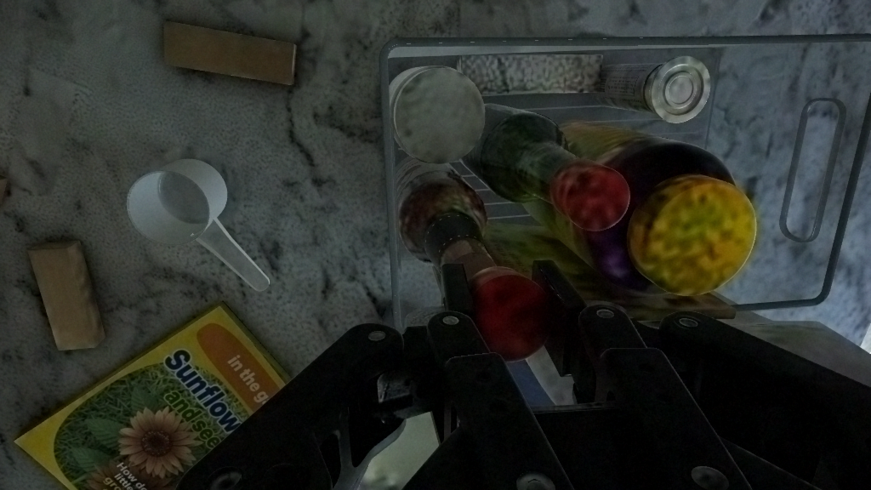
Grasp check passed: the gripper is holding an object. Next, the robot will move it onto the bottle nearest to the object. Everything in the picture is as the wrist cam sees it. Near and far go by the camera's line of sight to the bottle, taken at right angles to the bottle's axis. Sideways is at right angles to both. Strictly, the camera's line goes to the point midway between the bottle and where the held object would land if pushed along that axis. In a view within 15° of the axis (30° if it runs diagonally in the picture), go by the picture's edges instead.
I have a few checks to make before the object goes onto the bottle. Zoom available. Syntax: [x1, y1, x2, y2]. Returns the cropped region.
[380, 180, 580, 380]
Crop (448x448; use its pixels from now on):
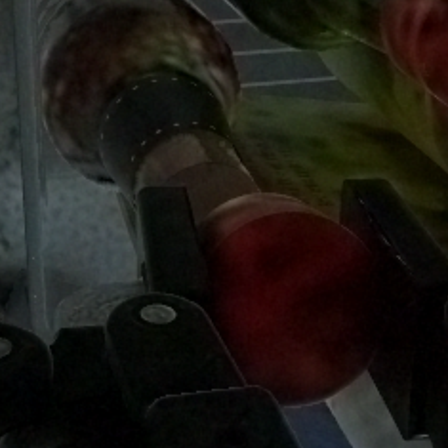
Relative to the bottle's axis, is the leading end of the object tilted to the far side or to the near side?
far side
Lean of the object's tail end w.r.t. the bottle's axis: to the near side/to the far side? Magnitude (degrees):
near side, 16 degrees
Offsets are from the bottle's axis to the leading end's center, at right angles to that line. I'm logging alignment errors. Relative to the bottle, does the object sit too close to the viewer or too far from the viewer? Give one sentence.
It sits too close to the viewer.
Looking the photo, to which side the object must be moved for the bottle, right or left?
Left
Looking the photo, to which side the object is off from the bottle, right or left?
Right
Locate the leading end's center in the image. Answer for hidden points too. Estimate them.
[263, 280]
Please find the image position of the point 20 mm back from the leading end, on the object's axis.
[292, 304]
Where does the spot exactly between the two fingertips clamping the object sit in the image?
[257, 237]
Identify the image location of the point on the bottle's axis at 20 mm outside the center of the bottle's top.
[233, 266]
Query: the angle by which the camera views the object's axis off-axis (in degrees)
14 degrees
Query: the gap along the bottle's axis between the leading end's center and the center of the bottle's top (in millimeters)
34.4 mm
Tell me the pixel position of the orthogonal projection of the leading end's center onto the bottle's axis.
[254, 307]
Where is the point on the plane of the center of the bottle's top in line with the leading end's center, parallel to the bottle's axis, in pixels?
[214, 195]
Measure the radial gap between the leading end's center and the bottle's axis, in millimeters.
4.5 mm
